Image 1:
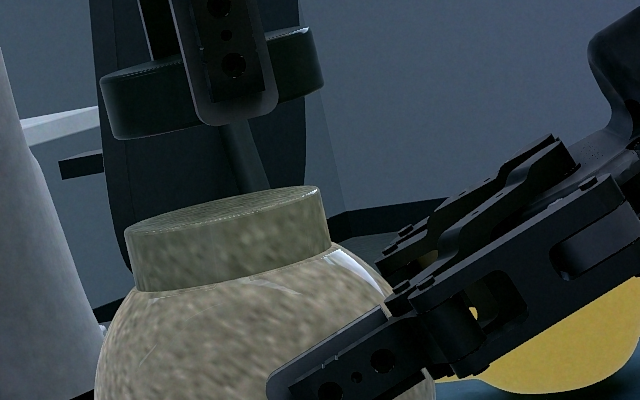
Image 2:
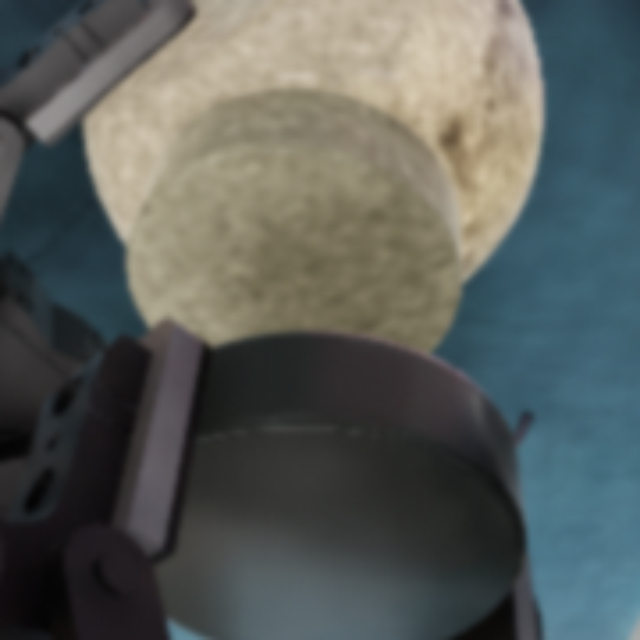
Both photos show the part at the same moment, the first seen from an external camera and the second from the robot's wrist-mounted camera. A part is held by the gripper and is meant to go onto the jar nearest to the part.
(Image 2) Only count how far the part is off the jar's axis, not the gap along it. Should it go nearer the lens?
Yes
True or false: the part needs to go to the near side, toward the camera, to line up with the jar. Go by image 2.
True
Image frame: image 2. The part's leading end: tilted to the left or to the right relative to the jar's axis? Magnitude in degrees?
1° left
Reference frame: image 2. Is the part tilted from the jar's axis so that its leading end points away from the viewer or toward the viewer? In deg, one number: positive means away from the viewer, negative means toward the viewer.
1
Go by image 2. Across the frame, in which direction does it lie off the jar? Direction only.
right
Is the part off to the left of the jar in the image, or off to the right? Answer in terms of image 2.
It's off to the right.
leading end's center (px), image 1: (220, 113)
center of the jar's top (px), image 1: (221, 208)
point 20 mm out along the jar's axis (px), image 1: (205, 136)
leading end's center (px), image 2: (320, 470)
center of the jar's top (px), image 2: (291, 286)
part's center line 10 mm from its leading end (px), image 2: (317, 521)
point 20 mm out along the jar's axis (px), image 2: (279, 376)
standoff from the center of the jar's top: 24.4 mm
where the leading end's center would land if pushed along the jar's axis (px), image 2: (330, 359)
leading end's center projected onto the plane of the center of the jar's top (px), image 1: (239, 198)
